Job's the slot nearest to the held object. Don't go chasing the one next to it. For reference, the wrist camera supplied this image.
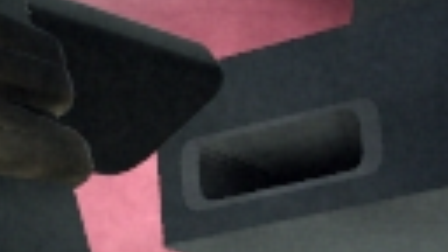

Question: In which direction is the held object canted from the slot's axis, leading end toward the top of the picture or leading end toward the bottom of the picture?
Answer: Up

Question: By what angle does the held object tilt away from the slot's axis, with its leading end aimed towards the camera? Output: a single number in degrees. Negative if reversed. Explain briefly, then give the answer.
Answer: Leading end at [173, 113]
10 mm back along its center line: [105, 96]
If it were straight, that would be at [100, 82]
The difference has a component of 8.9 px nearer to the camera
At about 10.81 px/mm, that's 8.9 / 10.81 = 0.8 mm
Its rear end leans asin(0.8 / 10) = 5° that way, so its leading end points further from the camera
So: -5

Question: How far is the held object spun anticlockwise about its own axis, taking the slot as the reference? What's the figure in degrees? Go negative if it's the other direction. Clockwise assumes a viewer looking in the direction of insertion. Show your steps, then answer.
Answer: Across its leading end, its midline runs from [122, 161] to [225, 63]
Matched to the slot, that would run from [110, 128] to [239, 97]
So it's rolled about 29° anticlockwise
So: 29
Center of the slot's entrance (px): [277, 155]
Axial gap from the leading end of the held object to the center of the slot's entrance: 15.4 mm
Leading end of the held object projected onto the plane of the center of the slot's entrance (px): [272, 155]
